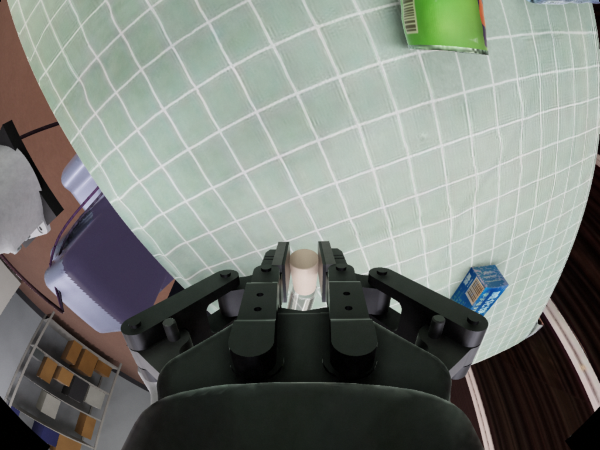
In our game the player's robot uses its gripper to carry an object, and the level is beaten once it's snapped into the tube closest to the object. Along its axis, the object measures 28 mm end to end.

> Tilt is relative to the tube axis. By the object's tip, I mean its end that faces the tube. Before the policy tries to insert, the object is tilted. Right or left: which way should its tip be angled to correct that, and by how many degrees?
Left, 10 degrees
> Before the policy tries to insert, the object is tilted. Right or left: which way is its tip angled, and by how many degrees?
Right, 10 degrees
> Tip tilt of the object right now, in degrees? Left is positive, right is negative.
-10°
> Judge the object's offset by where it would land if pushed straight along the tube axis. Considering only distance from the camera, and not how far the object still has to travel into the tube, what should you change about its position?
Move it farther from the camera
